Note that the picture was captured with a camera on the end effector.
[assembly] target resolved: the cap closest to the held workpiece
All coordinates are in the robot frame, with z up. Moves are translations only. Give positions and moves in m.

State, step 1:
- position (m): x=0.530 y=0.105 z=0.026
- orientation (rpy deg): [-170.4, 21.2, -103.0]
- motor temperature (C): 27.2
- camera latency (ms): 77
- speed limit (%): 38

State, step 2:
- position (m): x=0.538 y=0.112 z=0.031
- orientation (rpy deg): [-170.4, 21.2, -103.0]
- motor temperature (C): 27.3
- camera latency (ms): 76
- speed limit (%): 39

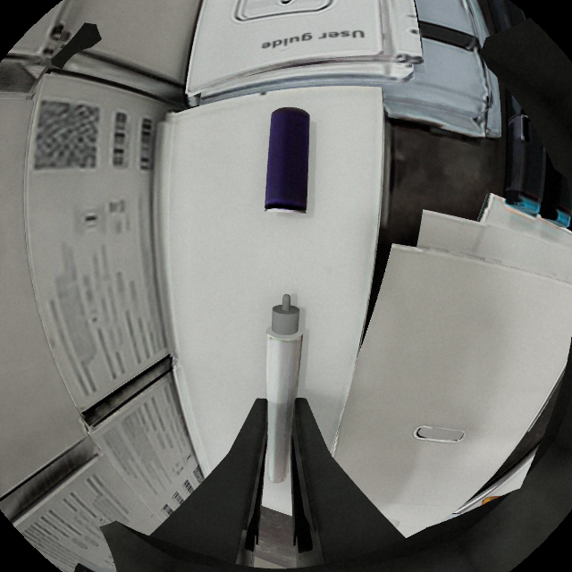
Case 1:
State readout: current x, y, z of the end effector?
x=0.538 y=0.112 z=0.031

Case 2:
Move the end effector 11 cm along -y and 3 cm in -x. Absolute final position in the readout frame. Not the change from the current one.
x=0.508 y=0.002 z=0.031
